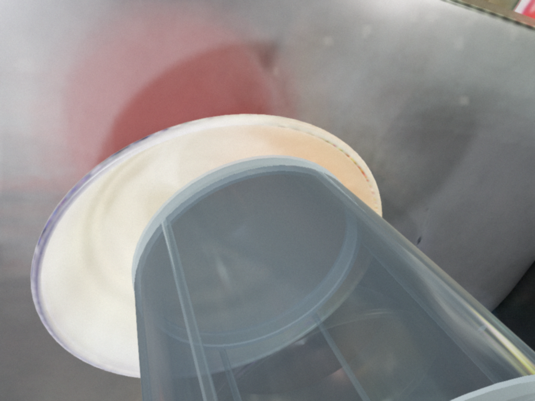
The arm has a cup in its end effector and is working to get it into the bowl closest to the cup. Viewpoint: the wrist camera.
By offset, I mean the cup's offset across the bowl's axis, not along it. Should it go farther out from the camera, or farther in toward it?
Farther out from the camera, 15 mm.
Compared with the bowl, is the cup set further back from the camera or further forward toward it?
Further forward
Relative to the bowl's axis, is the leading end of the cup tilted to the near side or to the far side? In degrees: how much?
Far side, 2 degrees
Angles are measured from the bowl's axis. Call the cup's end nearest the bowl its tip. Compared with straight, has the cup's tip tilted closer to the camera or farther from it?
Farther from the camera.
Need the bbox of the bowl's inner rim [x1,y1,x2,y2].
[40, 124, 376, 377]
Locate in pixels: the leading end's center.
(250, 255)
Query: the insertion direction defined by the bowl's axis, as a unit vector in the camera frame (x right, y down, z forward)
[-0.32, -0.59, 0.74]
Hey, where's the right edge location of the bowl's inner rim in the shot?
(377, 214)
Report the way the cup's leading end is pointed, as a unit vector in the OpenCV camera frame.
[-0.36, -0.55, 0.75]
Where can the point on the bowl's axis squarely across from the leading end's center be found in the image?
(229, 283)
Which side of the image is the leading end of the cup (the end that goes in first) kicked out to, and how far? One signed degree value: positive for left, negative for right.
3°
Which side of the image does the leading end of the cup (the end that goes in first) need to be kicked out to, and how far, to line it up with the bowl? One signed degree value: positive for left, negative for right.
-3°
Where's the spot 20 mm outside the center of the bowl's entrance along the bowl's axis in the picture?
(236, 301)
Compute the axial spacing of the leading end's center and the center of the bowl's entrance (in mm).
6 mm
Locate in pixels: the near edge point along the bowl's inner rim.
(169, 139)
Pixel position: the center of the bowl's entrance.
(226, 275)
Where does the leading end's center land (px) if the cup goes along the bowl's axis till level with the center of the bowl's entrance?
(247, 248)
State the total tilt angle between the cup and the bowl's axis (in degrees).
4 degrees
